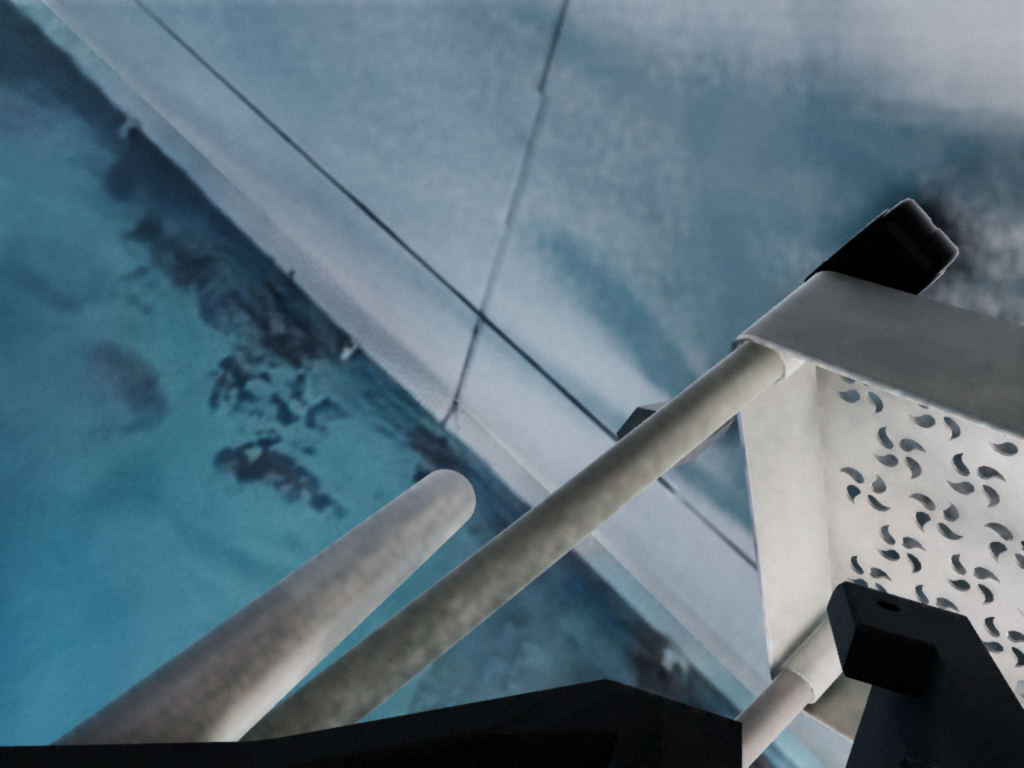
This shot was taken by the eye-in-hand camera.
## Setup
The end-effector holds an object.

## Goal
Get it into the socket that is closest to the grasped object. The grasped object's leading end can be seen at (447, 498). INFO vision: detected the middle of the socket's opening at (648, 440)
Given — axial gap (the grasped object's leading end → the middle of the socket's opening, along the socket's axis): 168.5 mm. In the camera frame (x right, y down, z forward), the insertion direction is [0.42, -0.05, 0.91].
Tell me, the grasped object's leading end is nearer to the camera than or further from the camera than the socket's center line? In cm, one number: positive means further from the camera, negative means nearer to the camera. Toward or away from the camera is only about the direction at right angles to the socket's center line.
0.02

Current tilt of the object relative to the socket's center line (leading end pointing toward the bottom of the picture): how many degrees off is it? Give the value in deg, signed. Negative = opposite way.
-8

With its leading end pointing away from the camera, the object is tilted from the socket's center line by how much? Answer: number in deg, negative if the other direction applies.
10

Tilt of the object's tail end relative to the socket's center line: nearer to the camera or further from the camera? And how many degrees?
Nearer, 10°
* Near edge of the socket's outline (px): (668, 434)
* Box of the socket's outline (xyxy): [628, 418, 669, 461]
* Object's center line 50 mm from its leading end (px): (382, 552)
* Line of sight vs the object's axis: 21°
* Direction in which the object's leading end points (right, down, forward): [0.22, -0.13, 0.97]
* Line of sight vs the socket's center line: 19°
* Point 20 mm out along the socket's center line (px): (632, 444)
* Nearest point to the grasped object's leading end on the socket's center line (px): (447, 499)
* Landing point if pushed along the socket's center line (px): (648, 439)
